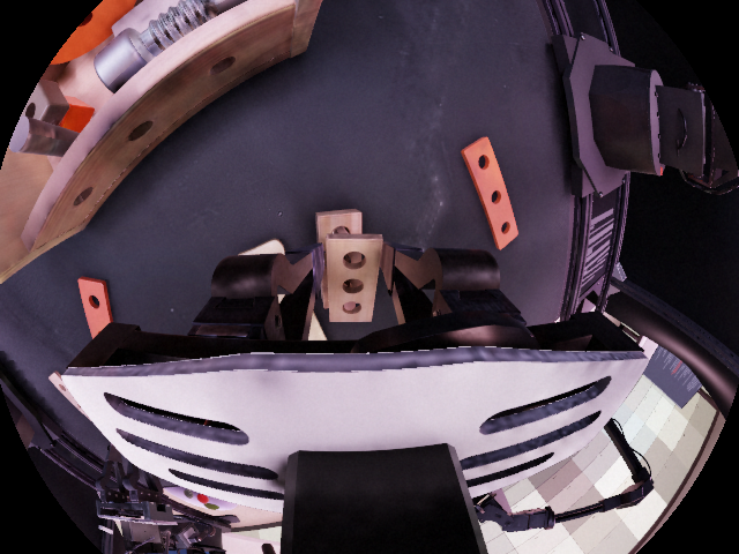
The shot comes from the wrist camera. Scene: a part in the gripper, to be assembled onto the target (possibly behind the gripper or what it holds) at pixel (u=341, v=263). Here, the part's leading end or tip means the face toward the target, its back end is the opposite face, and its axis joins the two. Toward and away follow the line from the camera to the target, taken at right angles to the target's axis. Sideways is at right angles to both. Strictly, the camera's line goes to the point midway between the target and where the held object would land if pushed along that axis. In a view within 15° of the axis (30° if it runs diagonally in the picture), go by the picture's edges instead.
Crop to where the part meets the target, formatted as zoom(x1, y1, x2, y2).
zoom(170, 140, 410, 380)
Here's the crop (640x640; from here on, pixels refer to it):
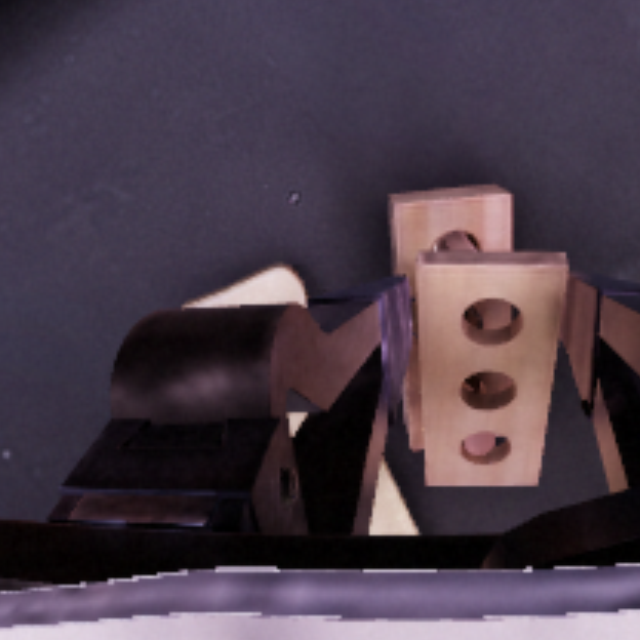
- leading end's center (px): (485,377)
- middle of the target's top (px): (458,329)
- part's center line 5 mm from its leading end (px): (486,393)
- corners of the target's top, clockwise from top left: (392,202), (513,192), (513,435), (411,452)
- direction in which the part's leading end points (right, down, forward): [-0.08, -0.70, 0.71]
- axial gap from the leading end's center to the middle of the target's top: 26.5 mm
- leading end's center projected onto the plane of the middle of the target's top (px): (458,331)
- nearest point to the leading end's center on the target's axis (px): (485,375)
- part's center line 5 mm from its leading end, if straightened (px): (491,387)
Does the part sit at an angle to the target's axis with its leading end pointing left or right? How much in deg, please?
right, 19.1°
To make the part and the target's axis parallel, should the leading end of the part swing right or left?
left
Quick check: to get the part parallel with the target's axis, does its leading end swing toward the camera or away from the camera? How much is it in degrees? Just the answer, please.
away, 10.6°
